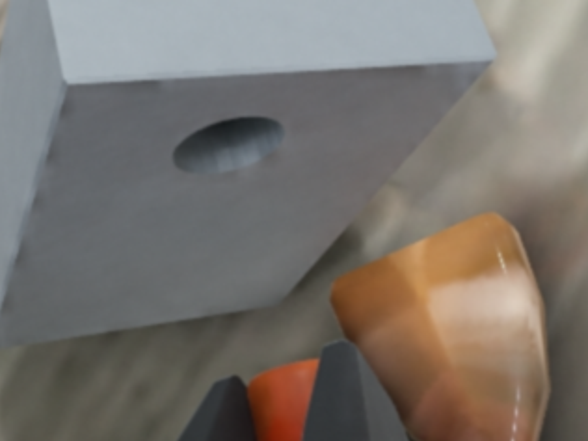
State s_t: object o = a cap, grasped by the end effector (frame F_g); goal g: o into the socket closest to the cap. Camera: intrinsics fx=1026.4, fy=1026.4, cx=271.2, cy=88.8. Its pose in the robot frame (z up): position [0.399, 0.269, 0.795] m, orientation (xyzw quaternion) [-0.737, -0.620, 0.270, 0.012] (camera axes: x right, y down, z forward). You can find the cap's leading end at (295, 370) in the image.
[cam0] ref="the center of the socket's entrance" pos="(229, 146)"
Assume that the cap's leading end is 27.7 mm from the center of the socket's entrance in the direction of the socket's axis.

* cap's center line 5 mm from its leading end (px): (304, 412)
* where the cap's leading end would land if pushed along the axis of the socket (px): (239, 169)
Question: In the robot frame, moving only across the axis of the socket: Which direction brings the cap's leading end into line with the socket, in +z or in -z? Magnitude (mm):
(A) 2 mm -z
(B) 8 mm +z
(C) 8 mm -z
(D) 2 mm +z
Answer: B
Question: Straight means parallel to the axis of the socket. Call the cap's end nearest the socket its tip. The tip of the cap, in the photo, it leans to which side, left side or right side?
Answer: right
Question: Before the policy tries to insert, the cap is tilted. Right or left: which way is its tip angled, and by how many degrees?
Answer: Right, 4 degrees
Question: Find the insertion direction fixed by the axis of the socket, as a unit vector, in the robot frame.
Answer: [-0.98, -0.19, 0.00]
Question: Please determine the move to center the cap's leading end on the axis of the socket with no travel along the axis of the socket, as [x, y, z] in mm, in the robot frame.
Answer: [-0.4, 2.0, 7.7]
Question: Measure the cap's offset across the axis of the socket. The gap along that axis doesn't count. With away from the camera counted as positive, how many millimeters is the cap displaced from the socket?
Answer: 8 mm
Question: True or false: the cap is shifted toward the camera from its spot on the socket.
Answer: False
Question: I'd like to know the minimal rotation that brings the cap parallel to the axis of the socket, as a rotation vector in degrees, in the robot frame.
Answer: [0, -1, 4]
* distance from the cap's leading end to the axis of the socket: 8 mm
